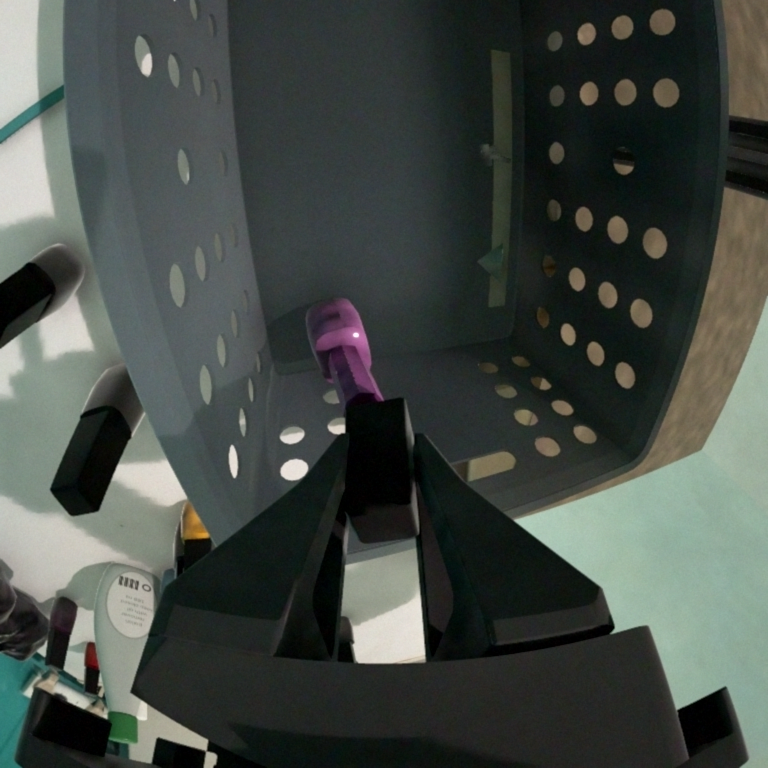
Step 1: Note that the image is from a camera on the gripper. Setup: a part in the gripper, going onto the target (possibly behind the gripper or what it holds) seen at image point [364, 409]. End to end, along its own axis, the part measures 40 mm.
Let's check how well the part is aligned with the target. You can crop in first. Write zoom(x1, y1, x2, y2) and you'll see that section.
zoom(310, 350, 510, 550)
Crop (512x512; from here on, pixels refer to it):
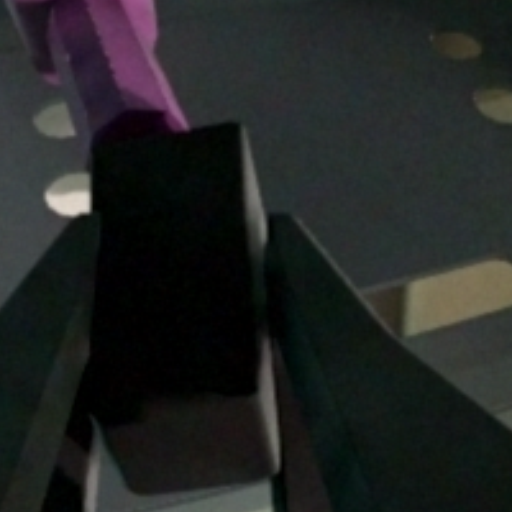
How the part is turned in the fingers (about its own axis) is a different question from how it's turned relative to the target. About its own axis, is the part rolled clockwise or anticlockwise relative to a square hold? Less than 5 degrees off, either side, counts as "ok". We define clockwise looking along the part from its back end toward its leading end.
Anticlockwise
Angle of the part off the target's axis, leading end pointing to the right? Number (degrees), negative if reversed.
14
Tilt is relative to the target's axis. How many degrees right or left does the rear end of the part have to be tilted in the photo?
14° right.
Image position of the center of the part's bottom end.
(180, 193)
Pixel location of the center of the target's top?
(139, 153)
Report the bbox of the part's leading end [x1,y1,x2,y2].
[86, 119, 267, 258]
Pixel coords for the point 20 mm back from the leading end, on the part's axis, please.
(183, 307)
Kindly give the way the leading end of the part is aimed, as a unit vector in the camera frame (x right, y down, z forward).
[-0.02, -0.56, 0.83]
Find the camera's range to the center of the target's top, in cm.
13.5 cm
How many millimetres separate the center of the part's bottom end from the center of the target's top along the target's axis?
10.2 mm
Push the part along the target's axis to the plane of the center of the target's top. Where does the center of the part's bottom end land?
(161, 148)
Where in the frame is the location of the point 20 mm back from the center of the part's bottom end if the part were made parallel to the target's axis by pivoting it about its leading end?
(224, 298)
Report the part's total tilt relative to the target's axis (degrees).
14
